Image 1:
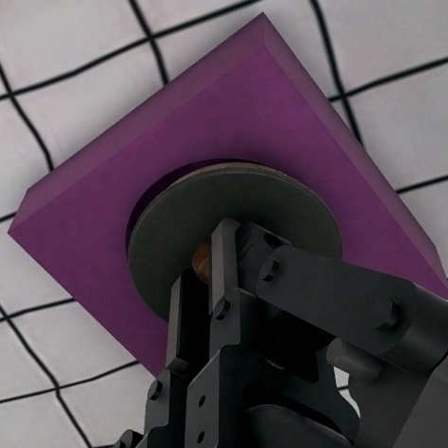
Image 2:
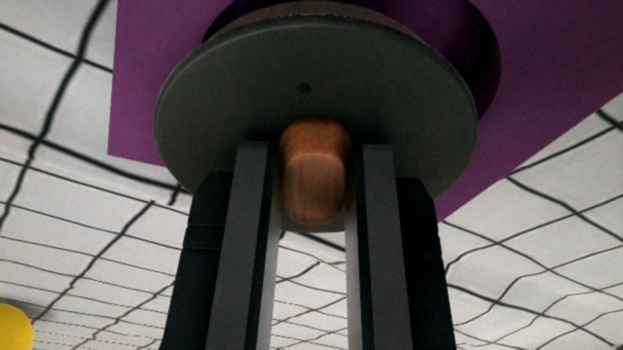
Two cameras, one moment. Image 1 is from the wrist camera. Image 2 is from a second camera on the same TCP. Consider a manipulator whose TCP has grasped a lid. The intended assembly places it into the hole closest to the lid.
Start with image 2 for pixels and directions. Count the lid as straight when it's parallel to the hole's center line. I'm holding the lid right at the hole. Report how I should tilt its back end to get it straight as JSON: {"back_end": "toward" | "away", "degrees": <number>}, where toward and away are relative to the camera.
{"back_end": "away", "degrees": 4}
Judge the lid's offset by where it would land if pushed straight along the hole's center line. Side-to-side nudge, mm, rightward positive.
6.1 mm
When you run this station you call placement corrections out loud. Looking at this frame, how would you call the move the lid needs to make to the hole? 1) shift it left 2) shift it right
2
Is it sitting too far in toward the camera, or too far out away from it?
Too far out away from it
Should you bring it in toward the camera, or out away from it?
In toward the camera
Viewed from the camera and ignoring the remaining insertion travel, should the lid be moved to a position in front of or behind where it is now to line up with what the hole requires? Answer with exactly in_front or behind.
in_front
